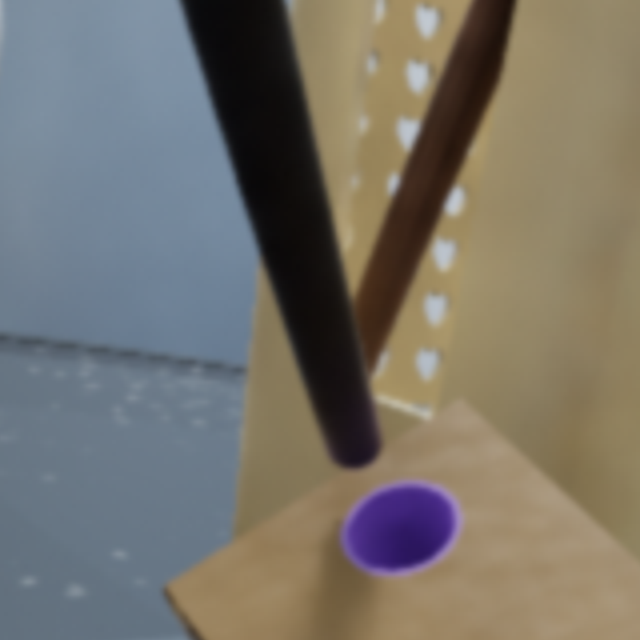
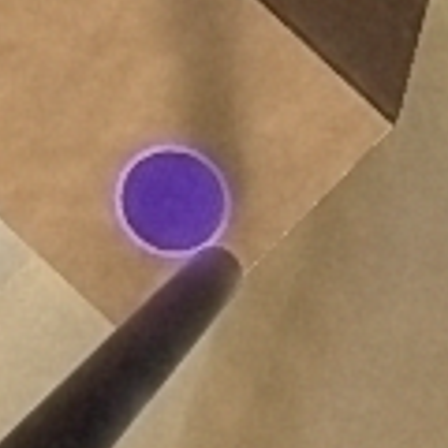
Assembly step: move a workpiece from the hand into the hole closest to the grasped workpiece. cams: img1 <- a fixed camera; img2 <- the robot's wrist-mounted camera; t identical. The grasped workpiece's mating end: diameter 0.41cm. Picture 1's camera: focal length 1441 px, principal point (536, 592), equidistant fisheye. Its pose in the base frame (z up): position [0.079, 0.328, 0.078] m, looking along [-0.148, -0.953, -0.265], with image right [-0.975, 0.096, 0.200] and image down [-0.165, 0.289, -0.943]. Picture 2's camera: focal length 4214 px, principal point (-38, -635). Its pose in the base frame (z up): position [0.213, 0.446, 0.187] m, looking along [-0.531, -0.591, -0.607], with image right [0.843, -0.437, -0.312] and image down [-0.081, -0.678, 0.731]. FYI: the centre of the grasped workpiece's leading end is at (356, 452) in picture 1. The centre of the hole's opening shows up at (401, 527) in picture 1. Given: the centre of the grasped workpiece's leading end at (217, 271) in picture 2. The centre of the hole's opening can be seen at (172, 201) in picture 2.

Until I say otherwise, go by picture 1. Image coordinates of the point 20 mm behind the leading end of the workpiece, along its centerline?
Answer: (293, 223)

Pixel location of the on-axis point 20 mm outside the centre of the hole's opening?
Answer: (320, 278)

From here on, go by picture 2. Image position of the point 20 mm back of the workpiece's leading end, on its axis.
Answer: (144, 351)

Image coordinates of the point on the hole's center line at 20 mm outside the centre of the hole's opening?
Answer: (128, 312)

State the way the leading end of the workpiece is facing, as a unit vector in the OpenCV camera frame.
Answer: [0.28, -0.03, 0.96]

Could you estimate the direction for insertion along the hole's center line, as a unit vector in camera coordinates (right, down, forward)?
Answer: [0.18, -0.14, 0.97]

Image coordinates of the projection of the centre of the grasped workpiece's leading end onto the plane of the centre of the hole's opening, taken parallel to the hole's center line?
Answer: (223, 256)

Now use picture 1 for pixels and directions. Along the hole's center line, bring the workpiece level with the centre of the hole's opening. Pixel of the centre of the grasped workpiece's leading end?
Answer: (366, 481)

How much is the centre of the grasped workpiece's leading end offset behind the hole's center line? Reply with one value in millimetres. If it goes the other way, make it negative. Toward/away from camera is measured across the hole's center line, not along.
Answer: 4.7

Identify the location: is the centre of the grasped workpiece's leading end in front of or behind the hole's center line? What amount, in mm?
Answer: 4.7 mm behind

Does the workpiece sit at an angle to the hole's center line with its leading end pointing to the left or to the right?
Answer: Left

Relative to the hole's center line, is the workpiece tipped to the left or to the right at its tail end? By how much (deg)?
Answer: 2 degrees right

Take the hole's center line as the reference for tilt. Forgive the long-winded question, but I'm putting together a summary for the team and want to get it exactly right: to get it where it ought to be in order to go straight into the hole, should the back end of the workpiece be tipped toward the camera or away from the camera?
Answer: Away

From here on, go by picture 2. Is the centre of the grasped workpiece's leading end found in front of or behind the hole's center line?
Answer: Behind

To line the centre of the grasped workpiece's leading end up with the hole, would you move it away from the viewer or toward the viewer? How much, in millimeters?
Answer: 2.2 mm toward
